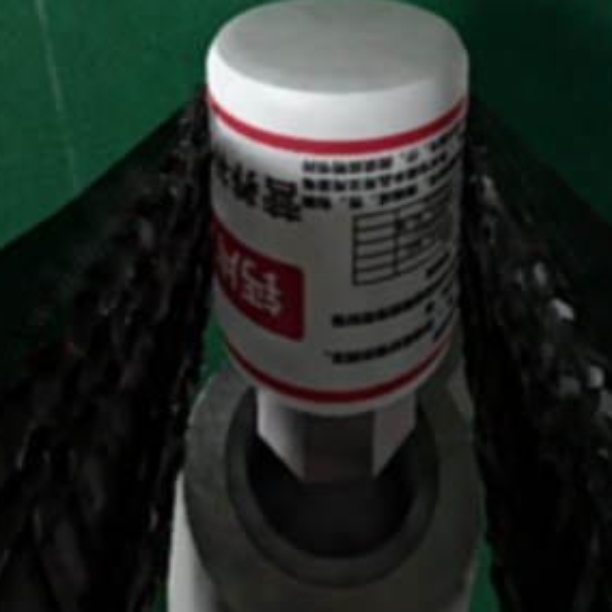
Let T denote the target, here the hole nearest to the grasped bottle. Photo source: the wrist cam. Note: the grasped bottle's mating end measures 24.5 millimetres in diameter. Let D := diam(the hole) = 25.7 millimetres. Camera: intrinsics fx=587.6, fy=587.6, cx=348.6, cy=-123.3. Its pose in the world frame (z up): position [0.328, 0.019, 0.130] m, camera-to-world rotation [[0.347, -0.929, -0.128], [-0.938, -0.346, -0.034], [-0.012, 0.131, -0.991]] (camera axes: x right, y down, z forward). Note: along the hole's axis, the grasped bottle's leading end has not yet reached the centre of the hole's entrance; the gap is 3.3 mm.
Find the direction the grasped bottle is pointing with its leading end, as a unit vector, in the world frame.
[-0.94, -0.34, 0.00]
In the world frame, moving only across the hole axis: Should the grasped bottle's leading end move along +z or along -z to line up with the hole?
+z
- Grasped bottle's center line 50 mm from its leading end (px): (338, 90)
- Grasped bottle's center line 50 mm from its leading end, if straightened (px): (375, 92)
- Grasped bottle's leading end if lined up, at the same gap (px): (335, 427)
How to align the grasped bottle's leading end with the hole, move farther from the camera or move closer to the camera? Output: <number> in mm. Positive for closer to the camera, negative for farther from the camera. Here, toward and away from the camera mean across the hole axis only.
4
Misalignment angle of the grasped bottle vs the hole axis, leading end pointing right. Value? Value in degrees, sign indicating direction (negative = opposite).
6
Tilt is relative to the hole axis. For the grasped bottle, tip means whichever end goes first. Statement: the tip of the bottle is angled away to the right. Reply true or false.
true
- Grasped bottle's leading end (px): (336, 396)
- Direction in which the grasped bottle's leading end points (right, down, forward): [-0.01, 0.99, 0.13]
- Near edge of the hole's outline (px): (319, 557)
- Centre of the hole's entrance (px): (332, 446)
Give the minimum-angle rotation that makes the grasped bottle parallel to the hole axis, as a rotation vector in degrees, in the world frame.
[0, 0, -6]
